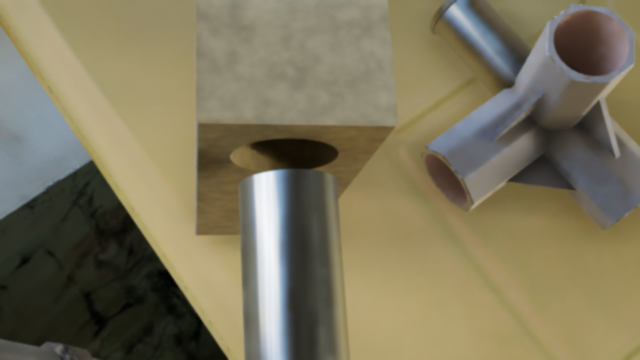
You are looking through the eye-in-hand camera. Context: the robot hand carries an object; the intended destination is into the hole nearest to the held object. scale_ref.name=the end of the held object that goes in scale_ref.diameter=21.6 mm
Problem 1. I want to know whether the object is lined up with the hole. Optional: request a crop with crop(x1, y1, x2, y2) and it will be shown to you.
crop(150, 50, 460, 360)
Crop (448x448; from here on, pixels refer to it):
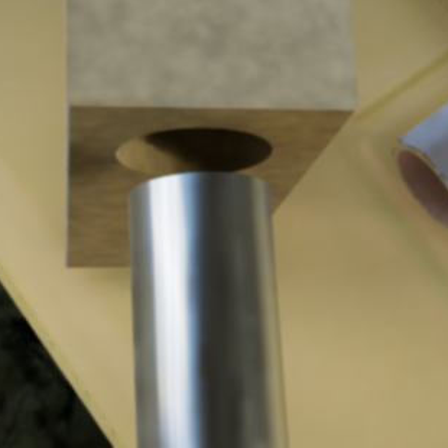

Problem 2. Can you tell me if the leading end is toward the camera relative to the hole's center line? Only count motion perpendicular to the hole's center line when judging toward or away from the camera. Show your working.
Leading end at (199, 191), hole at (194, 153)
Gap along the axis ≈ 7.2 mm
Pushed straight in, it lands at (197, 146)
Its miss has a component of 7.4 px toward the camera
Scale that way ≈ 2.0 px/mm
Offset = 7.4 / 2.0 = 3.7 mm
So: yes

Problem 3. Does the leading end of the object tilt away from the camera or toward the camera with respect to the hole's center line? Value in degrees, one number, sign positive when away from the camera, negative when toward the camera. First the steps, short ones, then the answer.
If it were straight, the object would be seen about 74° from end-on
It's seen about 74° from end-on
Its back end leans 74 - 74 = 0°
So: 0

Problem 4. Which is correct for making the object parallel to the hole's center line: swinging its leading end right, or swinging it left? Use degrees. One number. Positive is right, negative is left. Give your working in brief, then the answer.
Leading end at (199, 191)
30 mm back along its center line: (210, 391)
If it were straight, that would be at (206, 391)
The difference has a component of 3.6 px right
At about 6.95 px/mm, that's 3.6 / 6.95 = 0.5 mm
Its back end leans asin(0.5 / 30) = 1° that way, so its leading end points left
So: 1

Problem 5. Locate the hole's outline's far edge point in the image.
(195, 176)

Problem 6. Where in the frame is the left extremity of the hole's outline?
(116, 156)

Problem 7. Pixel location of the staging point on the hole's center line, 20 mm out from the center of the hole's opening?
(199, 278)

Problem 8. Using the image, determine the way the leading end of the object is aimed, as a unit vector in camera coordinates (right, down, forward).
[-0.07, -0.96, 0.27]
